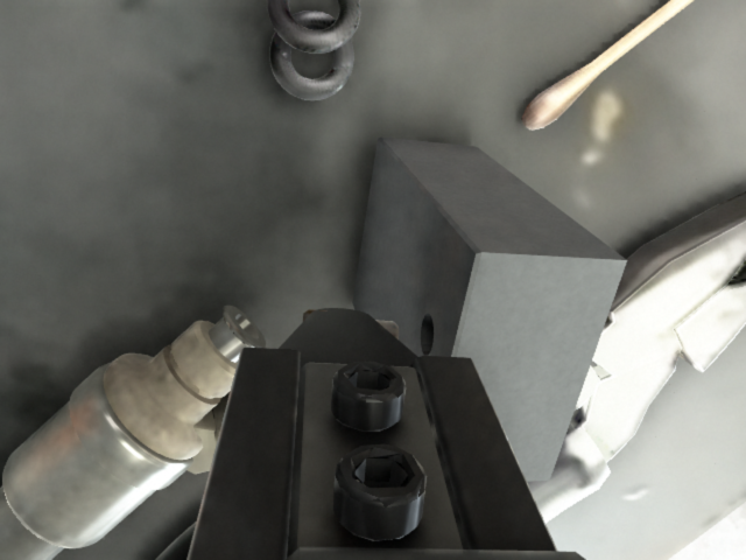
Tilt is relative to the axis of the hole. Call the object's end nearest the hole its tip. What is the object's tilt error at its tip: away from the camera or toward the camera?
The tip is off by 12° toward the camera.
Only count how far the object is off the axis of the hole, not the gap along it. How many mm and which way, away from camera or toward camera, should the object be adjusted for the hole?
4.0 mm toward the camera.
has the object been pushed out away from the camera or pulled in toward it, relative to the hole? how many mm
pushed out away from the camera, 4.0 mm
